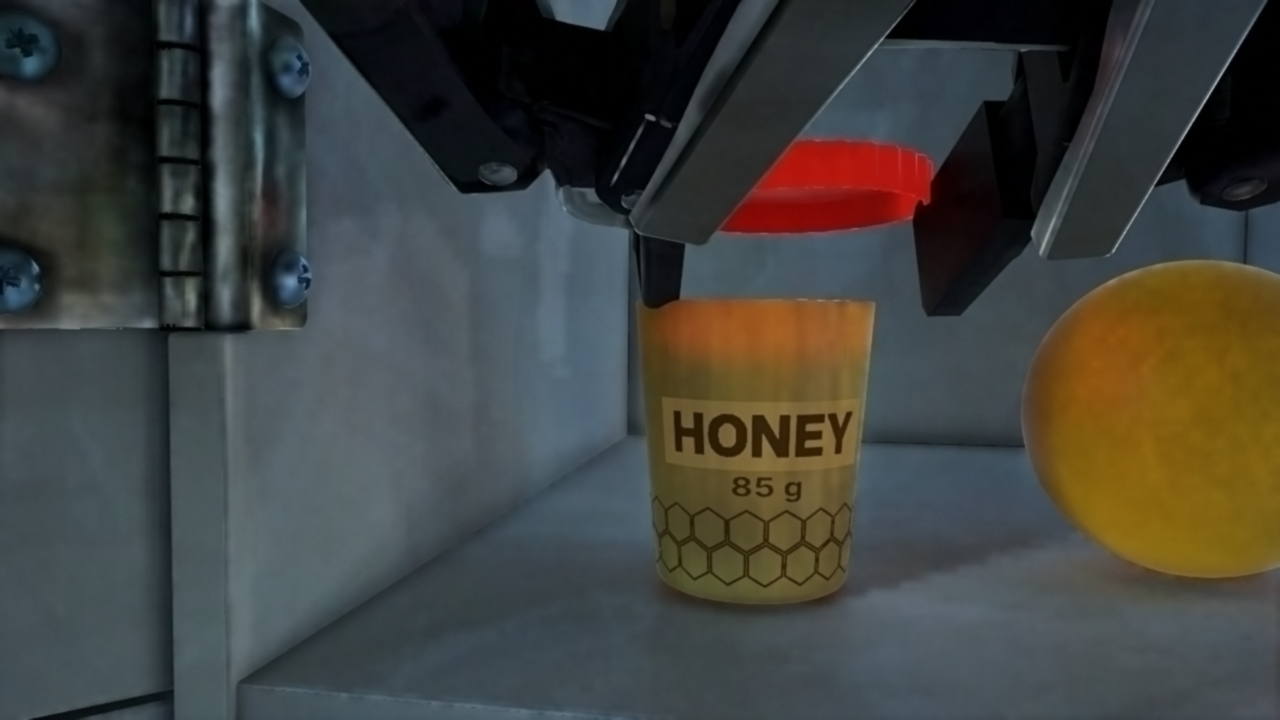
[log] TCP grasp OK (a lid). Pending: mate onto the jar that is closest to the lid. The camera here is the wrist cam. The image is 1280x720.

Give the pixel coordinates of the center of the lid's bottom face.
[794, 213]
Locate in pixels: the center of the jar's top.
[753, 301]
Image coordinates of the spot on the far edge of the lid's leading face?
[791, 234]
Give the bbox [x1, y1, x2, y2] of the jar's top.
[636, 299, 876, 303]
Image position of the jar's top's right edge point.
[875, 302]
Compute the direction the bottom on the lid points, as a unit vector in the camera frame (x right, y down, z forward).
[0.01, 1.00, -0.02]
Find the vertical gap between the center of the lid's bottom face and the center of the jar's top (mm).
16.6 mm
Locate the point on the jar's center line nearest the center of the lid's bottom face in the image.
[755, 214]
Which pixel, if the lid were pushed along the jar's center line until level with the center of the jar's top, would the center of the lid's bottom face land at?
[793, 301]
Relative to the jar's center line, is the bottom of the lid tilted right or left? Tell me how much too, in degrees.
right, 1.4°
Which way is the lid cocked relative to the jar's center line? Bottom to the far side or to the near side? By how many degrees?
near side, 3.8°
